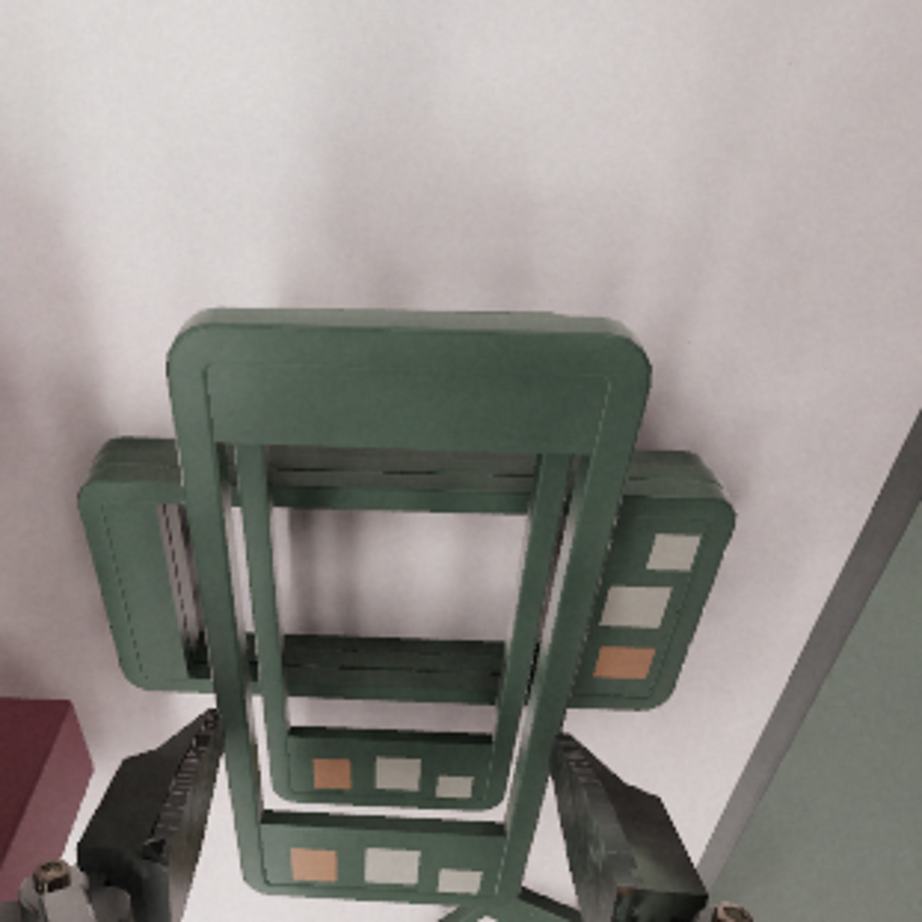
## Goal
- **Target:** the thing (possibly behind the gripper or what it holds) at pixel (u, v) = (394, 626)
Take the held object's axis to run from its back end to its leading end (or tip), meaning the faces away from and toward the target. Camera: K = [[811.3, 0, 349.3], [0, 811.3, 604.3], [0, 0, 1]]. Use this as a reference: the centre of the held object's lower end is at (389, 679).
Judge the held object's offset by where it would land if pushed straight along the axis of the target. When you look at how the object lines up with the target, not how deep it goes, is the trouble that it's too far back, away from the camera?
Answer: No

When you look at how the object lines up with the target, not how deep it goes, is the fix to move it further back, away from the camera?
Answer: Yes

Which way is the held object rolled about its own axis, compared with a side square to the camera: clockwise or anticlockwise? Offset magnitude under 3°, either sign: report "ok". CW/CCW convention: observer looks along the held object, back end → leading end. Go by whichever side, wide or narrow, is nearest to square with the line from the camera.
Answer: ok
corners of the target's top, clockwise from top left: (216, 317), (603, 324), (503, 815), (271, 804)
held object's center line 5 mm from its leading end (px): (389, 696)
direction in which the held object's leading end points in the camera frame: [0.06, -0.64, 0.76]
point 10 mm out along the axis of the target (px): (394, 652)
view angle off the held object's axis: 45°
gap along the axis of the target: 34.8 mm
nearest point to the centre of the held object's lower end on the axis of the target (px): (392, 725)
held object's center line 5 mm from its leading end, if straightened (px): (389, 696)
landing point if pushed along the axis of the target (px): (392, 581)
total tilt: 1°
